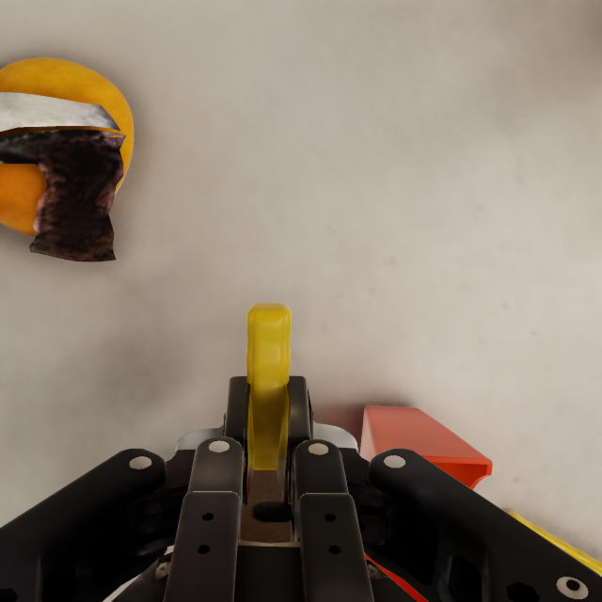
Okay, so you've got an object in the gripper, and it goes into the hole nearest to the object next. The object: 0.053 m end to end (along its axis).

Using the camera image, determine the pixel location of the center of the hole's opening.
[274, 511]
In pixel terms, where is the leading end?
[266, 463]
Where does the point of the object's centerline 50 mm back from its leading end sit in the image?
[268, 315]
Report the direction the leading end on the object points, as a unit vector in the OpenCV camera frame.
[-0.03, 0.96, 0.28]
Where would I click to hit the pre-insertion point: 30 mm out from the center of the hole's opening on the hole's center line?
[277, 424]
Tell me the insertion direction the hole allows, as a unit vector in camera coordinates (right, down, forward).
[-0.04, 0.98, 0.17]
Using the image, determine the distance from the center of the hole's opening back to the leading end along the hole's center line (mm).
16.4 mm
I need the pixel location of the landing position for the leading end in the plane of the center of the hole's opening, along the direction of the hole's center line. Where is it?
[264, 511]
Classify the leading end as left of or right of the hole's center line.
Left
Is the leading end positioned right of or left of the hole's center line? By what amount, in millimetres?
Left, 3.1 mm
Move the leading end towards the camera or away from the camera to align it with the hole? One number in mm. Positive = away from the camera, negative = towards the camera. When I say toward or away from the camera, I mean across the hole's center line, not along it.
-0.3
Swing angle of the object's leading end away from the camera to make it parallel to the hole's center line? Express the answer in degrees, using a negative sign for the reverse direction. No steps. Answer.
-6
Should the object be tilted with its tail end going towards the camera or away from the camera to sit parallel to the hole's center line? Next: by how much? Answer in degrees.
Away, 6°
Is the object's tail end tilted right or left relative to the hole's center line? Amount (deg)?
Left, 1°
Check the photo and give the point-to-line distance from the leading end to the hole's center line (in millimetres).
3.2 mm
